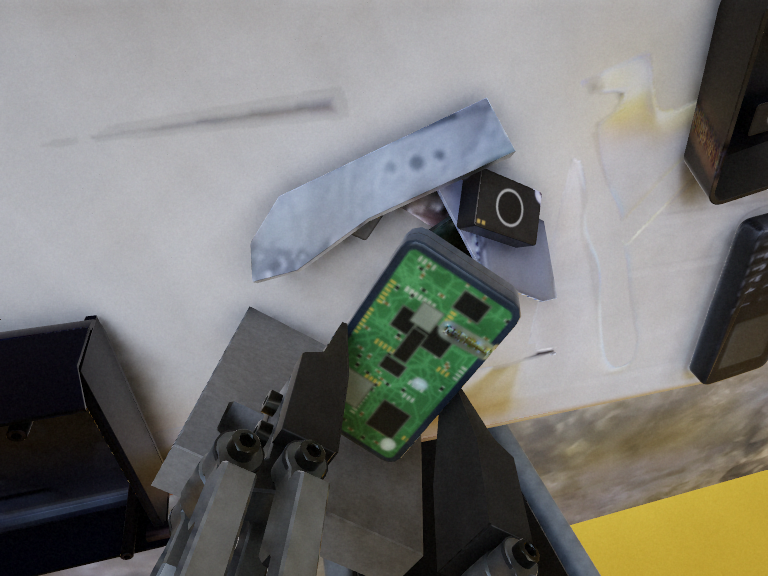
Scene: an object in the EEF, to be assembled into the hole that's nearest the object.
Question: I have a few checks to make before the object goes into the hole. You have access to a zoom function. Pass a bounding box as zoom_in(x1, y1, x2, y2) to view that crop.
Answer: zoom_in(150, 196, 530, 576)
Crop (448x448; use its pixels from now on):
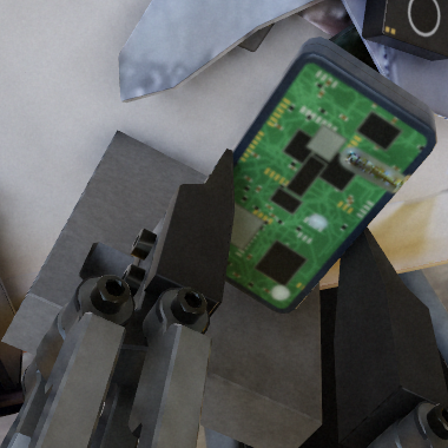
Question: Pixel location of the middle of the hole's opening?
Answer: [149, 286]
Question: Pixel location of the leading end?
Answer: [233, 268]
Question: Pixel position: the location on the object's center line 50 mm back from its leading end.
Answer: [328, 145]
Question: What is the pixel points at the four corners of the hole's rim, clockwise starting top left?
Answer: [94, 239], [213, 295], [206, 335], [77, 276]
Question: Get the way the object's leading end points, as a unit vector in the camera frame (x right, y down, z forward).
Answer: [-0.52, 0.75, 0.42]
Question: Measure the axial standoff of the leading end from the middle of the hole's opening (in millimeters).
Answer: 19.7 mm
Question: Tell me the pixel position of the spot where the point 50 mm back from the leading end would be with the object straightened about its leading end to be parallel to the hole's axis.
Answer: [327, 146]
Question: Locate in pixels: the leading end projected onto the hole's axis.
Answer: [179, 243]
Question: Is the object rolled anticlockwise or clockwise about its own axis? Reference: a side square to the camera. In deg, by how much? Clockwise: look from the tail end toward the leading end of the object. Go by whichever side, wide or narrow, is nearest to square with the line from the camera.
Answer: anticlockwise, 10 deg
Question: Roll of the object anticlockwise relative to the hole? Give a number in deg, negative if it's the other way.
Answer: -9
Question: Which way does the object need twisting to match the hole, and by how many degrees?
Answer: Counterclockwise, 9°
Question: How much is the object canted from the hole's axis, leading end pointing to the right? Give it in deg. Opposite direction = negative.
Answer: 0
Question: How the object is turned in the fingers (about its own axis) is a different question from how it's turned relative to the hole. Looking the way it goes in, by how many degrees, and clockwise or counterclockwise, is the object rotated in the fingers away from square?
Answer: It's rotated 10° clockwise away from square.
